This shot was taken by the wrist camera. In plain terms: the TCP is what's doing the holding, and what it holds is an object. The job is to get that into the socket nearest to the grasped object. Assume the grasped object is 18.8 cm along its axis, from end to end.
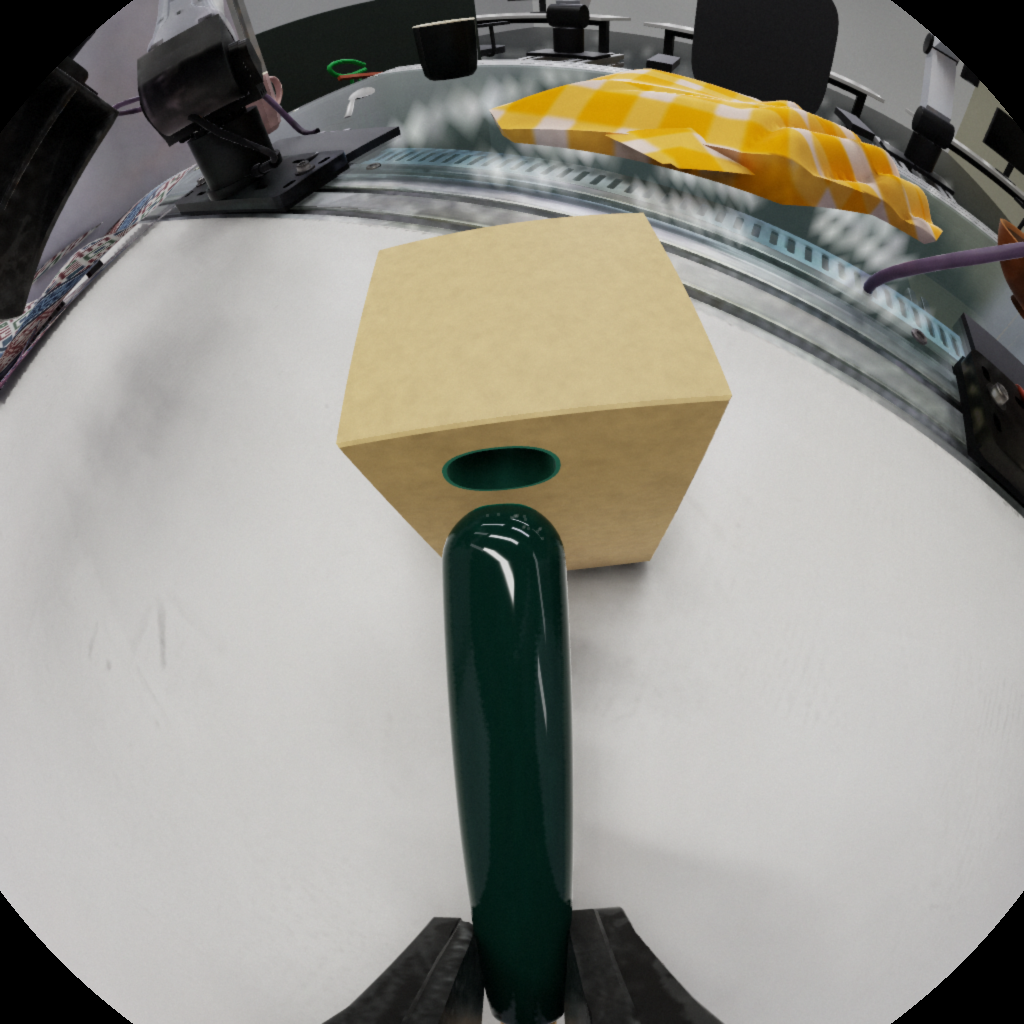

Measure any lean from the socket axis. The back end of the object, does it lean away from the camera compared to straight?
Yes
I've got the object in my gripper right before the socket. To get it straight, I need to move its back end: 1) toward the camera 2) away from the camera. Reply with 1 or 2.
1
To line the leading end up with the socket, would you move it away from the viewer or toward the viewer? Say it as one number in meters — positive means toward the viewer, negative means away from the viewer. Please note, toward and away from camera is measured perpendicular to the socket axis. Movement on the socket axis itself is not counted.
-0.0058
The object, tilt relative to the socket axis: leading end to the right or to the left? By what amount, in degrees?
right, 1°
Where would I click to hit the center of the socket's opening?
(501, 470)
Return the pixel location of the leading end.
(501, 506)
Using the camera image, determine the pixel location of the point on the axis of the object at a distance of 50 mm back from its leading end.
(519, 899)
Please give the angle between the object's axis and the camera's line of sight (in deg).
74°
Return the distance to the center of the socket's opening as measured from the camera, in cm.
6.1 cm
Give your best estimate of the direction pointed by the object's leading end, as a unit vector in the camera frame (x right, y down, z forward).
[-0.04, -0.96, 0.26]
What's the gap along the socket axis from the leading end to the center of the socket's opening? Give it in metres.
0.0081 m
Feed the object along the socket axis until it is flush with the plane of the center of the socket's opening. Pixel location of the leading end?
(498, 448)
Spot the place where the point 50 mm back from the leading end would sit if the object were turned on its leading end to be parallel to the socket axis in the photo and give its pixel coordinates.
(527, 928)
